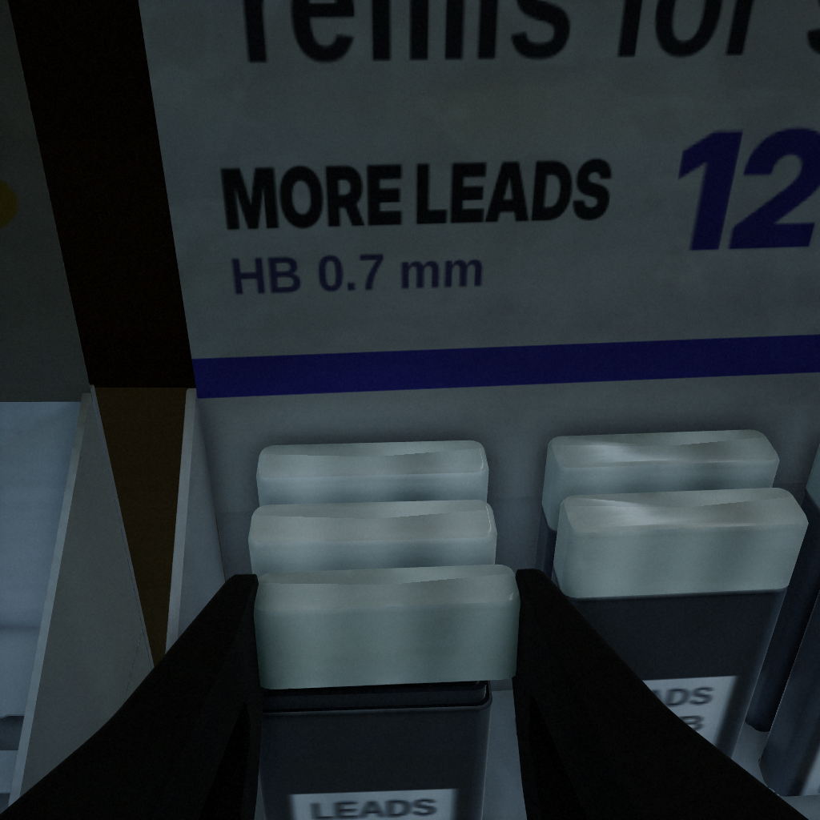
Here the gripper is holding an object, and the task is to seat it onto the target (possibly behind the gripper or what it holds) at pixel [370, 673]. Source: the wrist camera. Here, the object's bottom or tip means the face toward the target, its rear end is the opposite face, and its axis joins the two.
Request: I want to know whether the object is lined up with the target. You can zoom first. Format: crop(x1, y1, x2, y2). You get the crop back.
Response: crop(120, 330, 610, 820)
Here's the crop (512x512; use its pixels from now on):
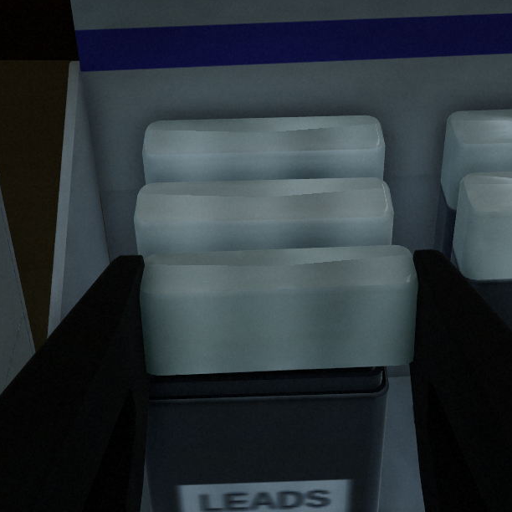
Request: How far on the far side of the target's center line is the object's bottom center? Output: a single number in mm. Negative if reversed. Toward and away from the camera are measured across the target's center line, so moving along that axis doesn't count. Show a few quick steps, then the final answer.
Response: Bottom at [279, 348], target at [261, 358]
Gap along the axis ≈ 5.6 mm
Pushed straight on, it lands at [279, 379]
Its miss has a component of 21.1 px closer to the camera
Scale that way ≈ 6.44 px/mm
Offset = 21.1 / 6.44 = 3.3 mm
Answer: -3.3
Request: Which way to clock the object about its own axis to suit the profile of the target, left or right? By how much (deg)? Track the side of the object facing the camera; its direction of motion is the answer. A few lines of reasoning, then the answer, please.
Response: Across its bottom, its midline runs from [145, 354] to [412, 343]
Matched to the target, that would run from [145, 353] to [412, 344]
So it's rolled about 0°
Answer: 0°
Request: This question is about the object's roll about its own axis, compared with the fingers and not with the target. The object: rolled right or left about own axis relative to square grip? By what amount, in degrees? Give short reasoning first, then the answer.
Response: Across its bottom, its midline runs from [145, 354] to [412, 343]
Square in the fingers, that would run from [146, 352] to [412, 344]
So it's rolled about 1° right
Answer: right, 1°
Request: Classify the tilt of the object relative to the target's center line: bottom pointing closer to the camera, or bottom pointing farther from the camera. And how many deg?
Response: closer, 8°
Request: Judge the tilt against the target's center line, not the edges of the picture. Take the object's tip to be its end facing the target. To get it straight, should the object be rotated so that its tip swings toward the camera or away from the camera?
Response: Away from the camera
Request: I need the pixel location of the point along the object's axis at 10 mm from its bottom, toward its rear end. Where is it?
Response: [278, 280]
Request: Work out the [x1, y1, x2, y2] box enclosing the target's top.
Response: [139, 335, 380, 383]
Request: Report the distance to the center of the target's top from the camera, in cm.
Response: 12.4 cm
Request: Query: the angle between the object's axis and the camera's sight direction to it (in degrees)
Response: 49°
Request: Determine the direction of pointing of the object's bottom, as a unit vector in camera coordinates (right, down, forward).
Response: [0.01, 0.91, 0.42]
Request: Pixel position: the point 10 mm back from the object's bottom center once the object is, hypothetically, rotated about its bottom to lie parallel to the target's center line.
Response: [279, 289]
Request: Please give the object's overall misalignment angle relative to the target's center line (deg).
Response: 9°
